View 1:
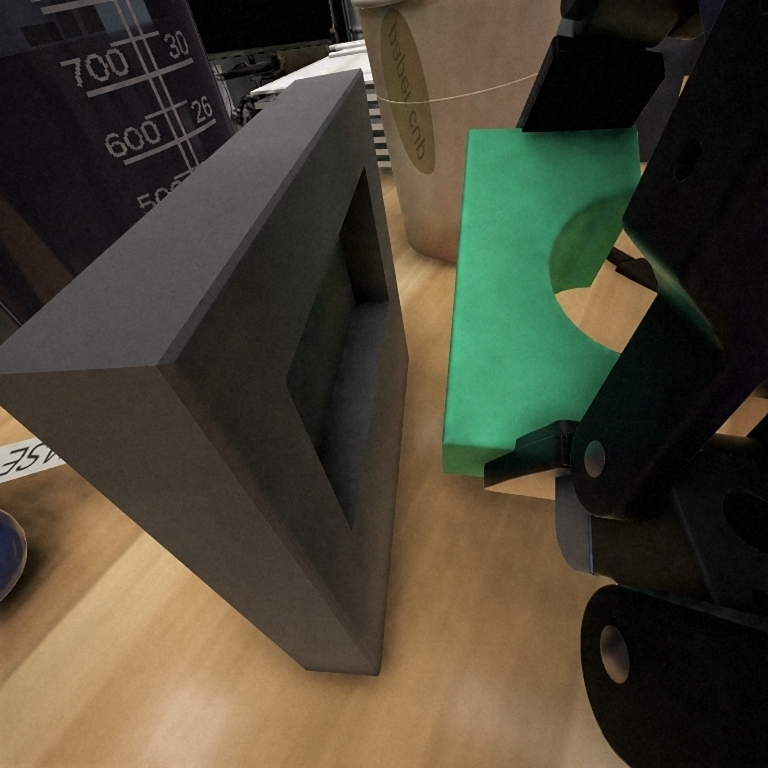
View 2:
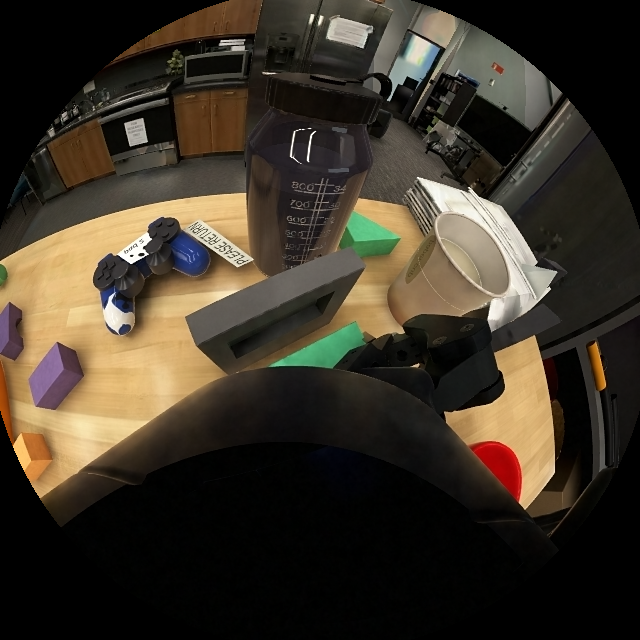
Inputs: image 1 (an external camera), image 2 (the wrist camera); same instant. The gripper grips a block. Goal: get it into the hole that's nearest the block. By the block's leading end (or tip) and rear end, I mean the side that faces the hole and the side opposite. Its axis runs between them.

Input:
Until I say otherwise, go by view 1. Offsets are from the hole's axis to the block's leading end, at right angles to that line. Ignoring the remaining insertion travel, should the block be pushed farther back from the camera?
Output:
No.

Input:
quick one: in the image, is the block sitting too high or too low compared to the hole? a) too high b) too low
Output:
a

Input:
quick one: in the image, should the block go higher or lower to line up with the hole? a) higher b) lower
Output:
b

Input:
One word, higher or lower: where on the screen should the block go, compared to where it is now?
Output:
lower

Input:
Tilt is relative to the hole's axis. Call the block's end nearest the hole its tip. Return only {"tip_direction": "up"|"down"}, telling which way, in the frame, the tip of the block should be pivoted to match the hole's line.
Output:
{"tip_direction": "down"}
